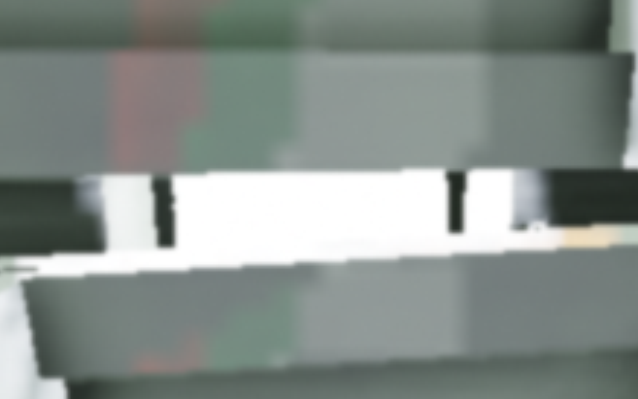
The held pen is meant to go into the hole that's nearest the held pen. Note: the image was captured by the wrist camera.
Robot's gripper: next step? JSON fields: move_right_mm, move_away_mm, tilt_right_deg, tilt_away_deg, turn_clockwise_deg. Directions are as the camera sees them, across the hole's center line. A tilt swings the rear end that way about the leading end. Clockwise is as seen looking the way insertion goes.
{"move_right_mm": 9.2, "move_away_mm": 4.4, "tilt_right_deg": 0, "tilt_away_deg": -9, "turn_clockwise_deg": 0}
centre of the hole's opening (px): [350, 174]
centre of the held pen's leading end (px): [304, 174]
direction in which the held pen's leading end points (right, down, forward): [-0.07, -0.90, 0.42]
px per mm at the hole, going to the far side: 3.7
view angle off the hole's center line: 43 degrees
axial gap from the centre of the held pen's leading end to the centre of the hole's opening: 4.1 mm
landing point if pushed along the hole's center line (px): [303, 160]
